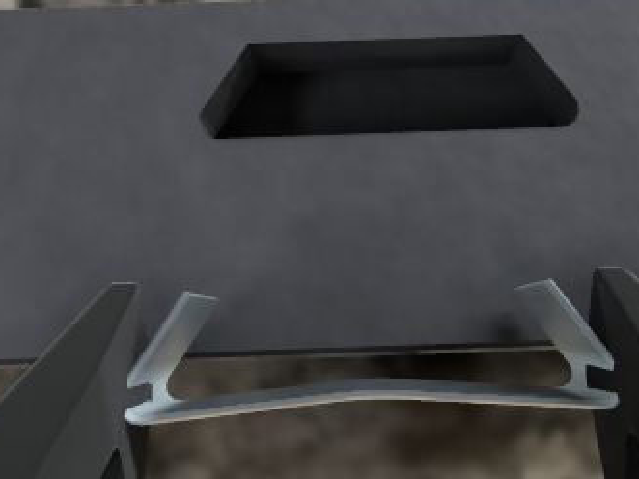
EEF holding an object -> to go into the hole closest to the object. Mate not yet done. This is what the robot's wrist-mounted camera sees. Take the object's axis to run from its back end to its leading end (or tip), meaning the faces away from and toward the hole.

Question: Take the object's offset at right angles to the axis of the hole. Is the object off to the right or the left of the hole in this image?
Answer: The left
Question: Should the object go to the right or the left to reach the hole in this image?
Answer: The right
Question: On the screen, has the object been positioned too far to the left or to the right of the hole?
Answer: It has been positioned too far to the left.
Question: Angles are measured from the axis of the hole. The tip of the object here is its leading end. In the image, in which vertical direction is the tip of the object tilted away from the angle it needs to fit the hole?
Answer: Up
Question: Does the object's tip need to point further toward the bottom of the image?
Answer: Yes
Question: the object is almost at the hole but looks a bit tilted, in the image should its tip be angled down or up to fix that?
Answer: its tip should be angled down.
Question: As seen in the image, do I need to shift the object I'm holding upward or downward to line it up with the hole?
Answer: upward
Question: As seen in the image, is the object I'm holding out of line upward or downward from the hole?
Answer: downward
